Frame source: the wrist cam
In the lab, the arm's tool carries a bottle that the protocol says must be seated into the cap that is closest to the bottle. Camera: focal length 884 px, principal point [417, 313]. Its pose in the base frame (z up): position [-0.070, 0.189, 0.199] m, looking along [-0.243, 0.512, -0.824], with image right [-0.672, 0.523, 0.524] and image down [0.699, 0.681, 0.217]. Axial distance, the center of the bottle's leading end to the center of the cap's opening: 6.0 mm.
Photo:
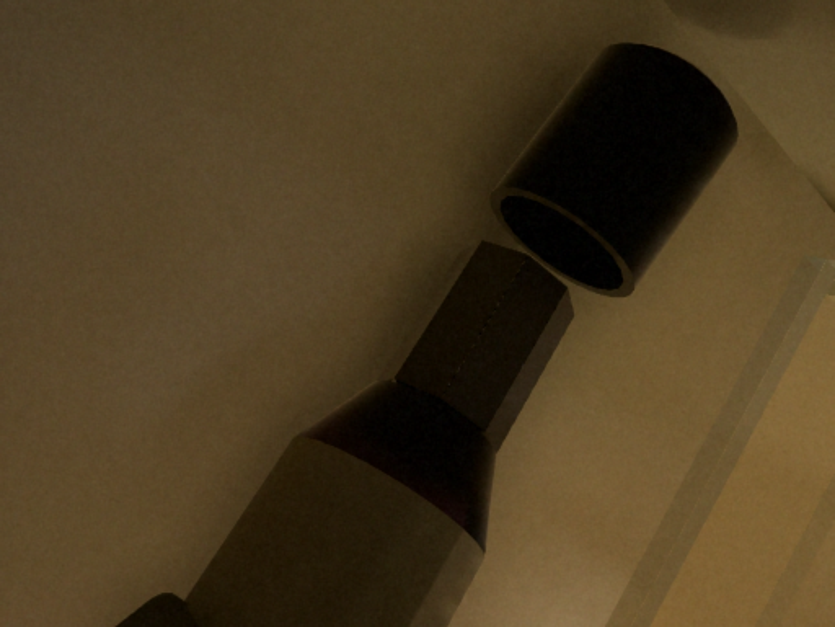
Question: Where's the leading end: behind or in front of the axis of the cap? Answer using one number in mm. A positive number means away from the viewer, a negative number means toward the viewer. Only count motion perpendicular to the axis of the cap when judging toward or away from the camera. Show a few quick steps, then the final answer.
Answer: Leading end at [516, 283], cap at [560, 244]
Gap along the axis ≈ 6.0 mm
Pushed straight in, it lands at [543, 247]
Its miss has a component of 12.4 px away from the viewer
Scale that way ≈ 2.63 px/mm
Offset = 12.4 / 2.63 = 4.7 mm
So: 4.7
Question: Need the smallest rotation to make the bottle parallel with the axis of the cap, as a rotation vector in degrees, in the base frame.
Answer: [-2, 11, 3]
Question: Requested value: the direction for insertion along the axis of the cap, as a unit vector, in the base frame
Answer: [-0.99, -0.13, -0.01]
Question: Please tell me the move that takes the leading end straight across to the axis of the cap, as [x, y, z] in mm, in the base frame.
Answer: [0.2, -1.7, 4.6]
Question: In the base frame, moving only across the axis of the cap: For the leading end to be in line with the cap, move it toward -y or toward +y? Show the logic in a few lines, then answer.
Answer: Move to the right ≈ 1.4 mm, along [-0.11, 0.78, 0.61]
Move away from the viewer ≈ -4.7 mm, along [-0.07, 0.61, -0.79]
y: 1.4 × 0.78 + -4.7 × 0.61 = -1.8 mm
So: -y
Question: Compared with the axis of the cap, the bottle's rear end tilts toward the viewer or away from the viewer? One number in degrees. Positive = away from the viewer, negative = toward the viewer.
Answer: -11
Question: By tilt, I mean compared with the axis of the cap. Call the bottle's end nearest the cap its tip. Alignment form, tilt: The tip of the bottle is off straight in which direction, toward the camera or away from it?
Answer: The tip is off straight by 11° away from the camera.
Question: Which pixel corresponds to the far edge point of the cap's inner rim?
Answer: [546, 262]
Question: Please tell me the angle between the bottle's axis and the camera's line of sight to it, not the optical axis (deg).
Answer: 64
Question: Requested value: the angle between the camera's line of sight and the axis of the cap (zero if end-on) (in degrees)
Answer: 71
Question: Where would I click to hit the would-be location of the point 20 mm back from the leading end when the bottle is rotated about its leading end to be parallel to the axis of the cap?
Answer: [423, 410]
